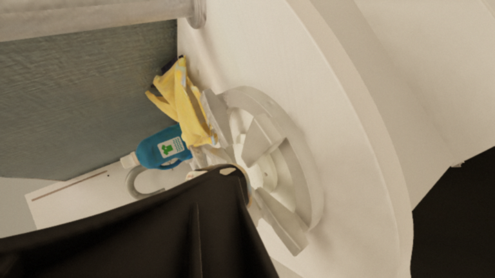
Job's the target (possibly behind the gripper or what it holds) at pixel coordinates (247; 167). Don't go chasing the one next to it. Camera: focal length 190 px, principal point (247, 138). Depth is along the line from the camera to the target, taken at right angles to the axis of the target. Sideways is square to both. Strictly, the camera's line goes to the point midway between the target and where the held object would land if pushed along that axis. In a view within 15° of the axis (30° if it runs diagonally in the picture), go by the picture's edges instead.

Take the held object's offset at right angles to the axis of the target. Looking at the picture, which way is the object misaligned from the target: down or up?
Down
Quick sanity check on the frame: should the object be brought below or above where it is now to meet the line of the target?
Above
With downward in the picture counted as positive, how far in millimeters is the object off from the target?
+7.3 mm
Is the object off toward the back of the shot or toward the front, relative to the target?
Toward the front
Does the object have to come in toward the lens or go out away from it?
out
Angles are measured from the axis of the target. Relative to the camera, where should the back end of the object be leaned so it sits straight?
Away from the camera
